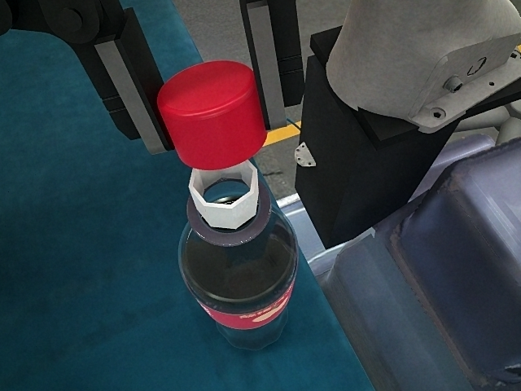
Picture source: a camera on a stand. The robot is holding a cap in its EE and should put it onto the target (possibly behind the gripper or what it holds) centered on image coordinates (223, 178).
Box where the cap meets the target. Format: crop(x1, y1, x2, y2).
crop(70, 20, 300, 250)
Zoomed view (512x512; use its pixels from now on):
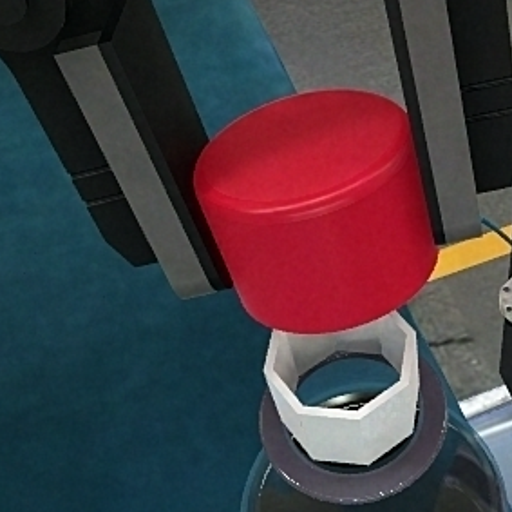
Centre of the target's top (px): (340, 351)
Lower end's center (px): (338, 263)
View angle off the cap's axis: 54 deg
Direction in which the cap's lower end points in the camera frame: [0.18, 0.69, 0.70]
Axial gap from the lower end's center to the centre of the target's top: 0.0157 m
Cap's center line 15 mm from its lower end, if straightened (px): (325, 196)
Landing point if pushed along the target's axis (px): (348, 321)

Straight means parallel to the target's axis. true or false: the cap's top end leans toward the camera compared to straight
false

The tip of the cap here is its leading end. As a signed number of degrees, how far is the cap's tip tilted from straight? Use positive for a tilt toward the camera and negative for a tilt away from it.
+18°

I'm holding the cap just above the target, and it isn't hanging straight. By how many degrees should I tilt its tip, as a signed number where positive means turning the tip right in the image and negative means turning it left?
-6°

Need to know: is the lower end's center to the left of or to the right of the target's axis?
Right

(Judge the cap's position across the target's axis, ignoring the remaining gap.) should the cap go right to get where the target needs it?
no

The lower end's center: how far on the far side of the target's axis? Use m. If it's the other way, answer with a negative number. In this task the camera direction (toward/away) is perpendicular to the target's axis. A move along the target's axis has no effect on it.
0.0054

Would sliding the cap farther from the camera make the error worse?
Yes

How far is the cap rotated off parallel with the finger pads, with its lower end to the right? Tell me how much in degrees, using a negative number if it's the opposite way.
0
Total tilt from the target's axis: 19 deg
